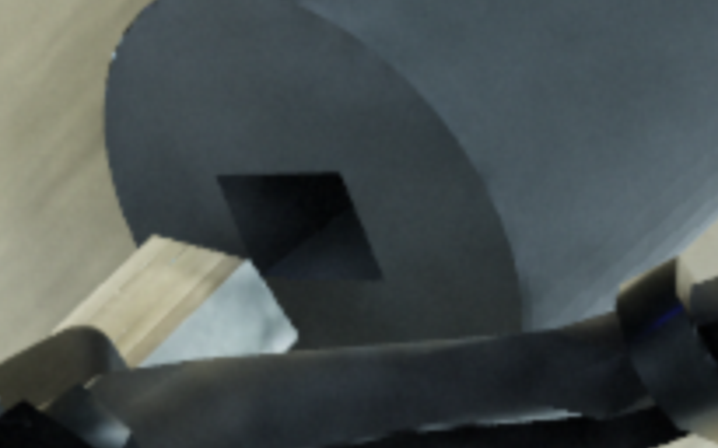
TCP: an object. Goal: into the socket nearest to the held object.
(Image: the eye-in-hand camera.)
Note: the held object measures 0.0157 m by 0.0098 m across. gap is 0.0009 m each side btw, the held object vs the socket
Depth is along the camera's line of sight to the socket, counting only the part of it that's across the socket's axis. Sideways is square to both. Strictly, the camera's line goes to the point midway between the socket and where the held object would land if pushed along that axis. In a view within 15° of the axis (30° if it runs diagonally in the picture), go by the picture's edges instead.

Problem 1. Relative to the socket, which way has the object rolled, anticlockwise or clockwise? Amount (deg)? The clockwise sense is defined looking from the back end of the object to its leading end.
clockwise, 3°

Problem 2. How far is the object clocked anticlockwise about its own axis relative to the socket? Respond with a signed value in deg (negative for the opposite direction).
-3

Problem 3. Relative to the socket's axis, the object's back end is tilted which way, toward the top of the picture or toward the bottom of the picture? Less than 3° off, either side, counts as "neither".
down

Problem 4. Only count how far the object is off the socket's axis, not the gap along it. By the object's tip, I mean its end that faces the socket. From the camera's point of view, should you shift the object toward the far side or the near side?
The near side

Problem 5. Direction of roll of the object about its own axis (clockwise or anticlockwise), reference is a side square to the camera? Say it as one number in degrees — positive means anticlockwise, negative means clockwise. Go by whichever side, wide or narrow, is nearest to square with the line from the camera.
-32

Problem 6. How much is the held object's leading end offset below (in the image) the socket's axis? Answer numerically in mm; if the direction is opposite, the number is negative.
0.1

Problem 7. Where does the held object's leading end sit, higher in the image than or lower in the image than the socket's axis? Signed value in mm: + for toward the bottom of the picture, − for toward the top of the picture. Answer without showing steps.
0.1

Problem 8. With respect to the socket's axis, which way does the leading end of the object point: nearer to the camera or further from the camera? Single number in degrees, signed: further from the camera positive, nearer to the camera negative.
-13

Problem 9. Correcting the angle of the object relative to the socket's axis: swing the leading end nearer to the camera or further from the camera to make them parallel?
further
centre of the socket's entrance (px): (298, 227)
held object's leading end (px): (226, 282)
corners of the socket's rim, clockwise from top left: (214, 174), (343, 172), (385, 281), (256, 277)
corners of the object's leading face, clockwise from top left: (155, 232), (253, 256), (301, 334), (202, 307)
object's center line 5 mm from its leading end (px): (192, 317)
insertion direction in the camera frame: [0.70, -0.45, 0.56]
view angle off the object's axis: 68°
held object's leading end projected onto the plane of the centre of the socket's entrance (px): (281, 240)
